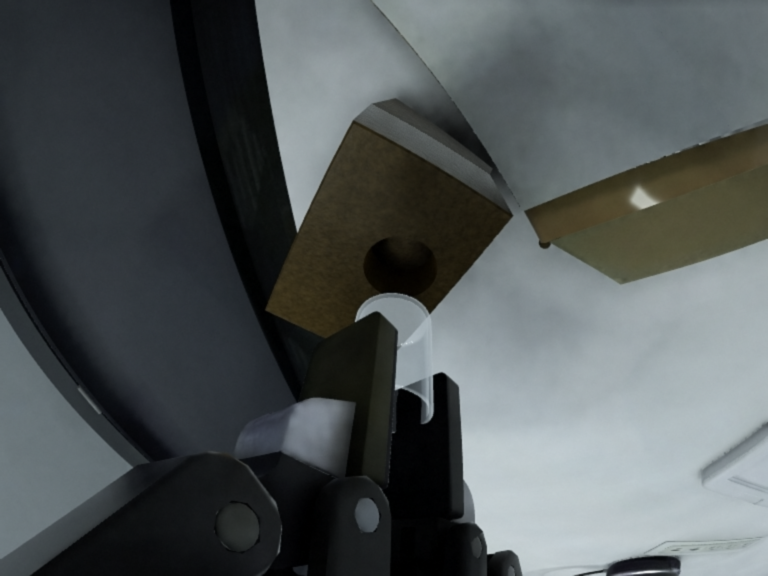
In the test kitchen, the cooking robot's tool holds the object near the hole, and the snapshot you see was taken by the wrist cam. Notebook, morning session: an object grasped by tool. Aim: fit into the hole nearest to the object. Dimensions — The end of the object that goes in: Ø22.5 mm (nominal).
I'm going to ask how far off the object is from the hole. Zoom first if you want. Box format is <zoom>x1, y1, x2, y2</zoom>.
<zoom>260, 190, 450, 380</zoom>
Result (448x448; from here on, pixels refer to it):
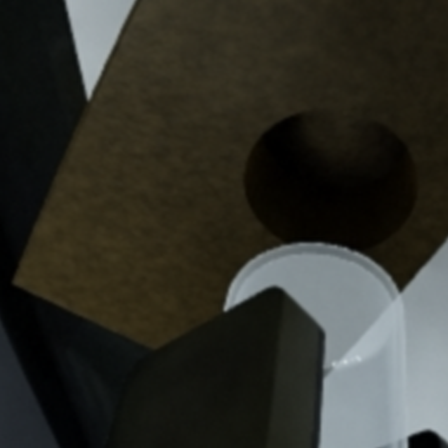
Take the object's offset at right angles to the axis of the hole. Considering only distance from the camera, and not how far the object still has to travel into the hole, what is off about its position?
It is too far from the camera
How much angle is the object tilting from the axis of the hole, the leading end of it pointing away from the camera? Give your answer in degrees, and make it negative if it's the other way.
-1
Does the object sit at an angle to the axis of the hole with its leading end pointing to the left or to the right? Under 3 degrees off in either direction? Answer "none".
none
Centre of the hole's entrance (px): (330, 186)
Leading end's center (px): (315, 307)
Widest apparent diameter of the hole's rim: 174 px
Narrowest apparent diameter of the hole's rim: 145 px
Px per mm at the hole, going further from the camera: 5.7
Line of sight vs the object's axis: 44 degrees
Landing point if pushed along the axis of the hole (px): (326, 197)
